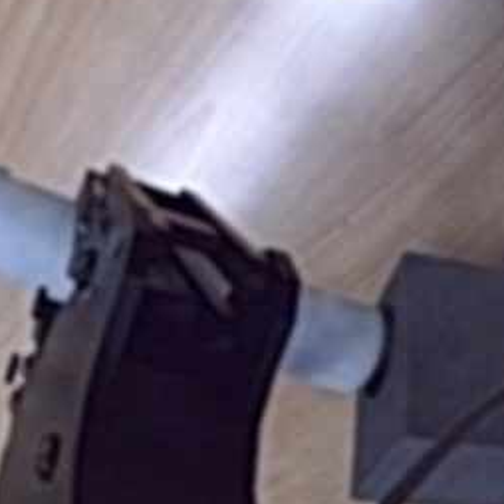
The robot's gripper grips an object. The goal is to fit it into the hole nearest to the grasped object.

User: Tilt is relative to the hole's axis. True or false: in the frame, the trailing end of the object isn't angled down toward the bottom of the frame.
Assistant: True
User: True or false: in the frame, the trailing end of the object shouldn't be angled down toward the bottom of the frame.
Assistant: False
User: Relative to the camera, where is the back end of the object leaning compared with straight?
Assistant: Toward the camera
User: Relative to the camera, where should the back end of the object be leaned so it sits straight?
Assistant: Away from the camera
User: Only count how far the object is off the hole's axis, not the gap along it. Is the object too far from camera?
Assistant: No
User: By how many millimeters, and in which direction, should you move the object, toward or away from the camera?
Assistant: 3.9 mm away from the camera
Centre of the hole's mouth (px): (379, 351)
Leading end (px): (360, 349)
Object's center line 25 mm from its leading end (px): (277, 322)
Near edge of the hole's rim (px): (392, 353)
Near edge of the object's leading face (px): (382, 354)
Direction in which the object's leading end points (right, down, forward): [0.92, 0.36, 0.15]
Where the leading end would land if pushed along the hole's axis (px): (382, 353)
